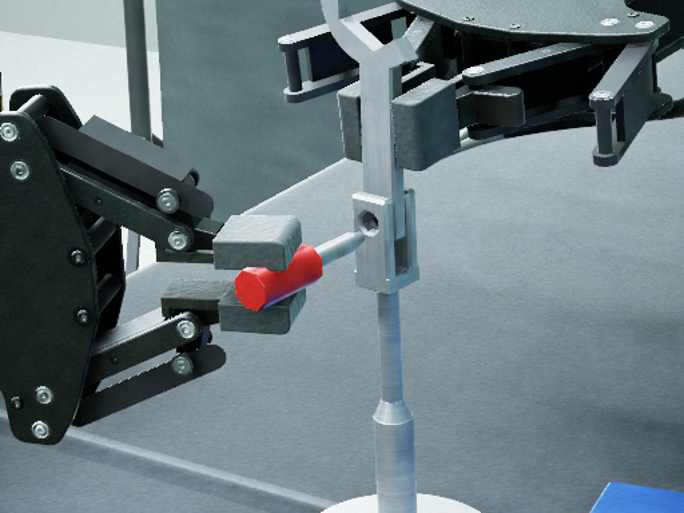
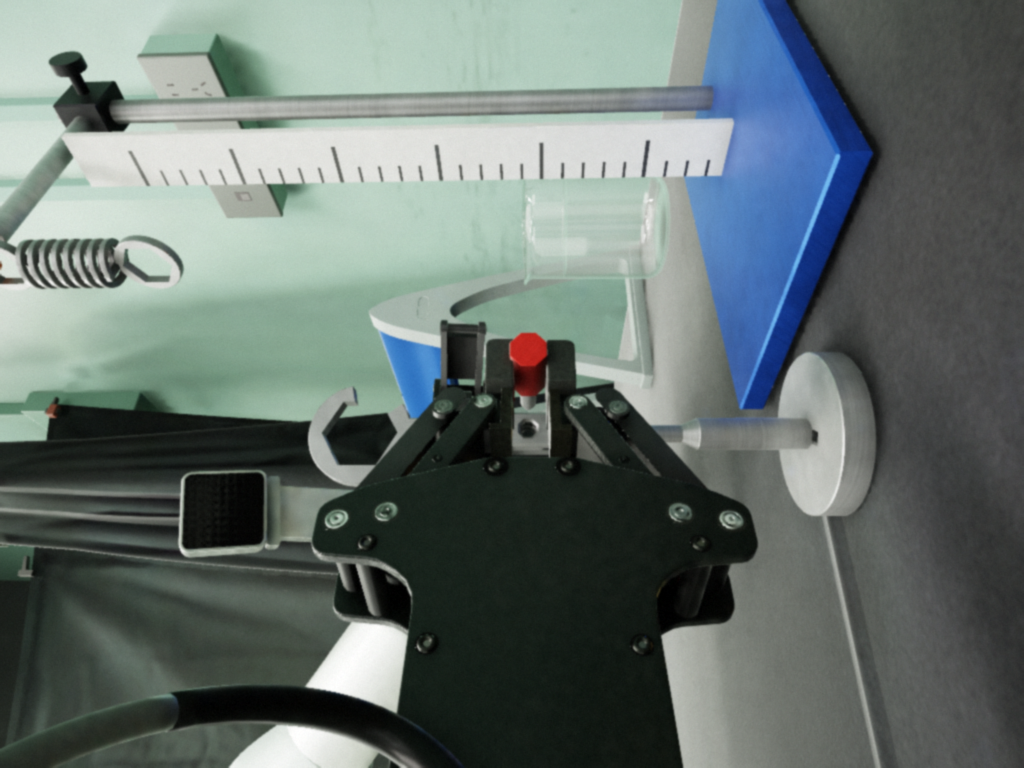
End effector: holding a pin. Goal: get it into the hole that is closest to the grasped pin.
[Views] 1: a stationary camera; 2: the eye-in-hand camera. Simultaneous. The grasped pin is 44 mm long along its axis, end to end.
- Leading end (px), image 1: (361, 236)
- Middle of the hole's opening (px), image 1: (368, 223)
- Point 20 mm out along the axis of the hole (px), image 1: (317, 246)
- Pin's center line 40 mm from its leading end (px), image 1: (259, 286)
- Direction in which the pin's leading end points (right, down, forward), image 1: [0.63, -0.31, 0.72]
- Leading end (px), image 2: (528, 406)
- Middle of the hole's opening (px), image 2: (528, 428)
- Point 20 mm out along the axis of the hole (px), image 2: (528, 410)
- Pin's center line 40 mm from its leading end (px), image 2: (528, 354)
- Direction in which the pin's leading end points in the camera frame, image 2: [0.02, 0.39, 0.92]
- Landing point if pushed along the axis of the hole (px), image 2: (528, 414)
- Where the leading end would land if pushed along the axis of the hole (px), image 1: (383, 227)
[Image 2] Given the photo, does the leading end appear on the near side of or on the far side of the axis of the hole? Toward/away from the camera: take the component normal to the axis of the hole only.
Far side
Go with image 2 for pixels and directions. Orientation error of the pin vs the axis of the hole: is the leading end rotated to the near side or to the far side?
Near side
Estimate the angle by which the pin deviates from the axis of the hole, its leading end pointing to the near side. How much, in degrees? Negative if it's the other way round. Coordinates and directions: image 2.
+2
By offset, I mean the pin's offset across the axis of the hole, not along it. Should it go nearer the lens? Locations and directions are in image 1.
No
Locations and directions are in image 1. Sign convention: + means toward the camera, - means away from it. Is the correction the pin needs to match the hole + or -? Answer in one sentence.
The correction is -.
